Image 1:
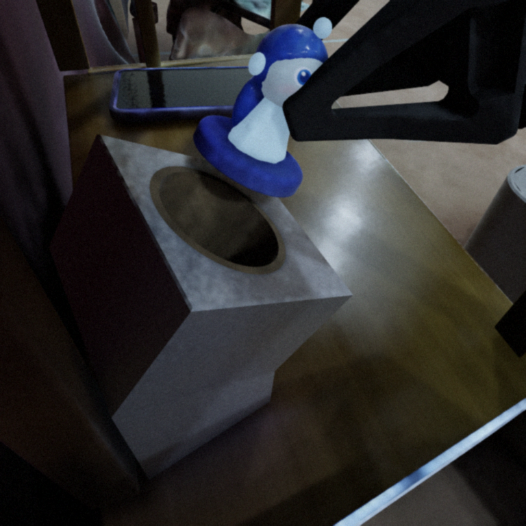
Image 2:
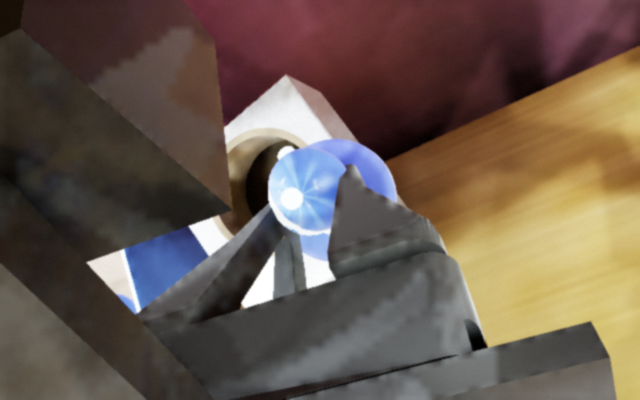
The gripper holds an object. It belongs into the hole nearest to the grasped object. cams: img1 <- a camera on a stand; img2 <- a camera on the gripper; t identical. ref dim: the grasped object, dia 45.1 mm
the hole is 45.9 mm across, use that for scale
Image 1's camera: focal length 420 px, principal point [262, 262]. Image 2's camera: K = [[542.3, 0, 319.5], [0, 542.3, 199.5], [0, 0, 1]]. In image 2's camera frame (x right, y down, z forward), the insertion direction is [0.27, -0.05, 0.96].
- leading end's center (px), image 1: [246, 162]
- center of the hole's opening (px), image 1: [222, 216]
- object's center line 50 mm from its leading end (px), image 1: [315, 35]
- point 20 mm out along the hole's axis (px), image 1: [254, 170]
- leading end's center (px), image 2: [336, 200]
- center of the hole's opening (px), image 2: [265, 192]
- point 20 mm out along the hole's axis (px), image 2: [245, 194]
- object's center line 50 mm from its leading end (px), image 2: [296, 196]
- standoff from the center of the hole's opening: 9 mm
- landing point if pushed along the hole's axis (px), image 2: [342, 199]
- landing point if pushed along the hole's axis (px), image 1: [234, 180]
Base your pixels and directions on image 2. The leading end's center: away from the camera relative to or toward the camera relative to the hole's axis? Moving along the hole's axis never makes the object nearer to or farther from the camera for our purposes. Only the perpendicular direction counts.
toward
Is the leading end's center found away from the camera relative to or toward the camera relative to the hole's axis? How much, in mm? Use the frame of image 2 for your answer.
toward, 31 mm
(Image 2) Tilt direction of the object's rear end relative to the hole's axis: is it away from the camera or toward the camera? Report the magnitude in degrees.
toward, 1°
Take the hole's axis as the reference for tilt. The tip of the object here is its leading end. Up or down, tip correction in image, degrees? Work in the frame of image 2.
Up 4°
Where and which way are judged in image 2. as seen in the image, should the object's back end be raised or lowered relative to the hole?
it should be lowered.
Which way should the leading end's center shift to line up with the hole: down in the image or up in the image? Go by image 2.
up
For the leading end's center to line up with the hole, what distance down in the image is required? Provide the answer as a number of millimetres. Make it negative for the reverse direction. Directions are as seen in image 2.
-7
